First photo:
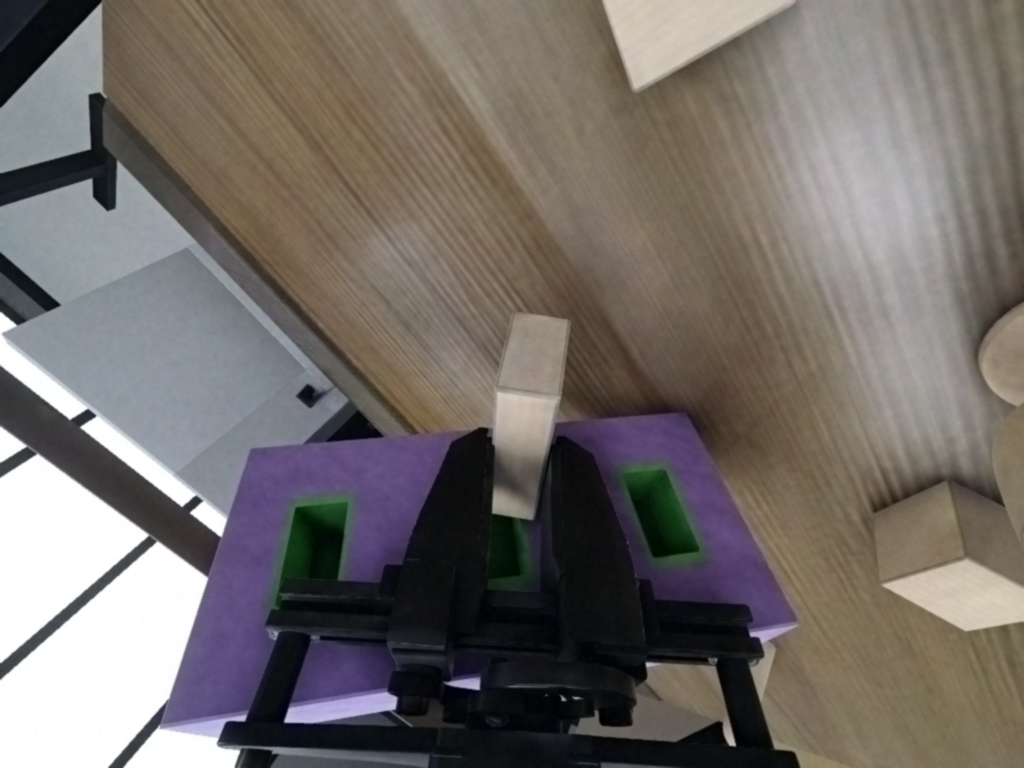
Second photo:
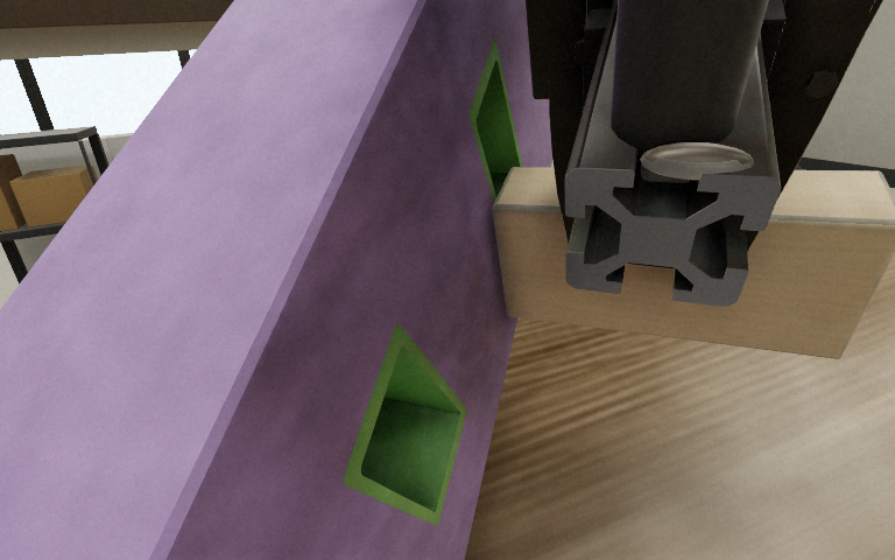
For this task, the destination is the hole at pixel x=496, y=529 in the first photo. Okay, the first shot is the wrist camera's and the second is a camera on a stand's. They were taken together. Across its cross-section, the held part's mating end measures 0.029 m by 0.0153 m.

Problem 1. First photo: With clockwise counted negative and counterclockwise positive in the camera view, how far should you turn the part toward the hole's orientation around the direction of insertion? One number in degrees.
+17°
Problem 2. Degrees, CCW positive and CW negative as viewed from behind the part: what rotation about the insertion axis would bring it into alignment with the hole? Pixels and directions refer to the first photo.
17°
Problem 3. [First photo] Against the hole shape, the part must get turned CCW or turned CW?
CCW
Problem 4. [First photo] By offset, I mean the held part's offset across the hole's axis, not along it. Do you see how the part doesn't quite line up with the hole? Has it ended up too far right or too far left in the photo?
It's ended up too far right.
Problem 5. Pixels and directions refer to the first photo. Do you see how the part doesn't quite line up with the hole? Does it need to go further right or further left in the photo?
It needs to go further left.
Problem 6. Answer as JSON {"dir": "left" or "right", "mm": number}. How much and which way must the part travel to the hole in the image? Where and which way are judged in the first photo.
{"dir": "left", "mm": 5.8}
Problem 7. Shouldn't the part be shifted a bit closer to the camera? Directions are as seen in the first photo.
Yes
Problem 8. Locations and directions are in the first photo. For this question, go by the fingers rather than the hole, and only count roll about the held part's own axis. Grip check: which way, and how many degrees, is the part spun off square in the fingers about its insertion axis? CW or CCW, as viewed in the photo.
CW 7°
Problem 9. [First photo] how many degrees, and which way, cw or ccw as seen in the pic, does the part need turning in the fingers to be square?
7° ccw
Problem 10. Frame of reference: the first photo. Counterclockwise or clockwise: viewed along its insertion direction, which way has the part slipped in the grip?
It has slipped clockwise in the grip.
